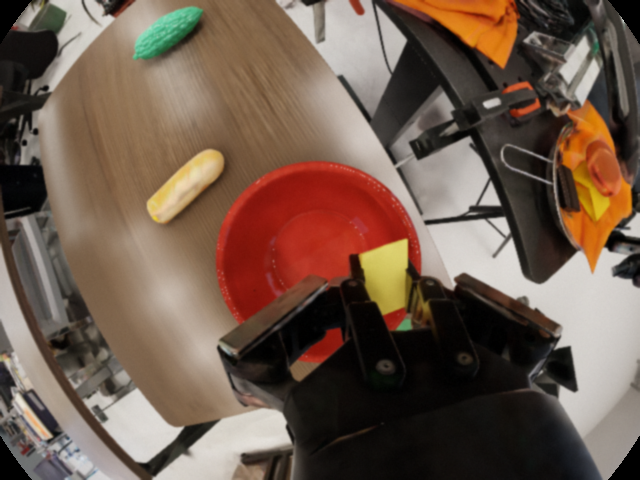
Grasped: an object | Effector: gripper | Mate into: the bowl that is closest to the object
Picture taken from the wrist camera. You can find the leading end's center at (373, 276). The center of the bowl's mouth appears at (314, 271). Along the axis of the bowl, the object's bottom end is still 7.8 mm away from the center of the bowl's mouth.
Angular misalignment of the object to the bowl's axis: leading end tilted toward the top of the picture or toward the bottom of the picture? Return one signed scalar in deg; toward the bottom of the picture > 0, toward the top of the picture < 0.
11
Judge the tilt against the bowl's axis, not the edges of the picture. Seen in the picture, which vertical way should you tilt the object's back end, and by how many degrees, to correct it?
Down, 11°
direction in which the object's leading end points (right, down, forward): [0.05, 0.07, 1.00]
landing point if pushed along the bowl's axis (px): (371, 274)
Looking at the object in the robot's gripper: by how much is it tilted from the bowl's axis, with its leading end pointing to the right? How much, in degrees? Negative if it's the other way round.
0
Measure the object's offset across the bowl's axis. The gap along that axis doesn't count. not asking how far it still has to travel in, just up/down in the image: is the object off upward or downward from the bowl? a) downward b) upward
a
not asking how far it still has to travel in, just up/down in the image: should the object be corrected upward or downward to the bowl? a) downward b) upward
b
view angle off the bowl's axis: 15°
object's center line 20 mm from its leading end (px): (378, 279)
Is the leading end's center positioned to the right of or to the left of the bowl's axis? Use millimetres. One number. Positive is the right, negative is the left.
41.8
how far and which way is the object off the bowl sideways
41.8 mm right
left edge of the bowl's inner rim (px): (221, 268)
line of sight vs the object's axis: 10°
